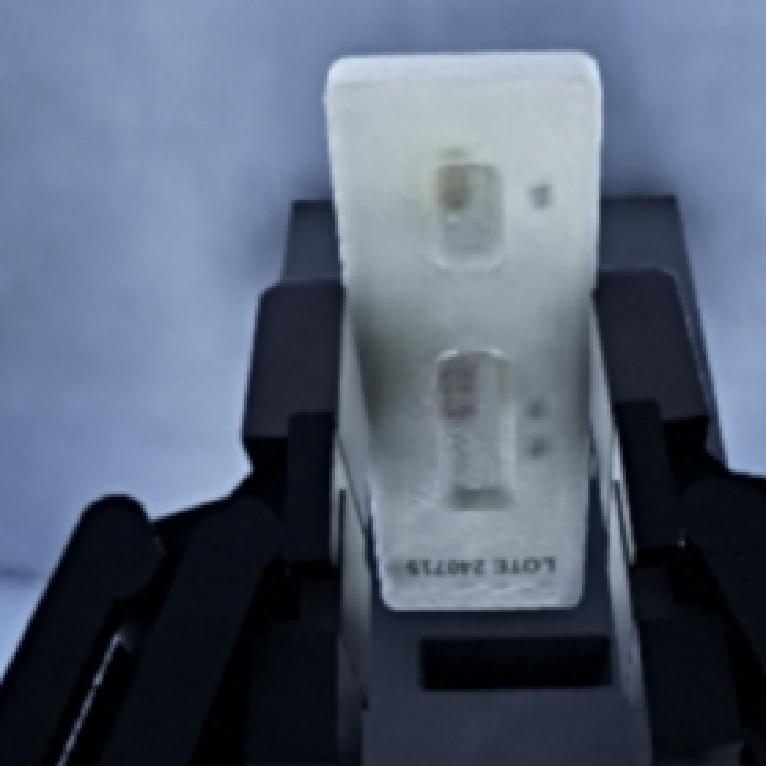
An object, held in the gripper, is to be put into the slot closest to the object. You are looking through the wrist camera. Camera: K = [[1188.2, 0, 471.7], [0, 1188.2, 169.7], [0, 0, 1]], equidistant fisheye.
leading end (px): (482, 594)
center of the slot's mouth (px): (515, 663)
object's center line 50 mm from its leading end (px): (469, 245)
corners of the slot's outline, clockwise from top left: (418, 638), (609, 634), (613, 686), (417, 691)
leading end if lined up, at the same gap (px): (518, 584)
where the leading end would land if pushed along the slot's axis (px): (483, 672)
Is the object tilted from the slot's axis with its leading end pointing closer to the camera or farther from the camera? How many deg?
closer, 10 degrees
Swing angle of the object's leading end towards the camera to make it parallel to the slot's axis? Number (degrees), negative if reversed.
-10
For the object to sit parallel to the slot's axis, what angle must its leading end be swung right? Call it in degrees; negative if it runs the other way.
-1
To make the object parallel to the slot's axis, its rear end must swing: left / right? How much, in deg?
right, 1 degree
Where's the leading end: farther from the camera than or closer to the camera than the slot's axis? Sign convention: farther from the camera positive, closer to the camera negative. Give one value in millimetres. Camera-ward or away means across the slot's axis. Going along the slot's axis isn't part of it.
-1.4
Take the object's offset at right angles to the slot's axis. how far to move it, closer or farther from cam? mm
farther, 1.4 mm
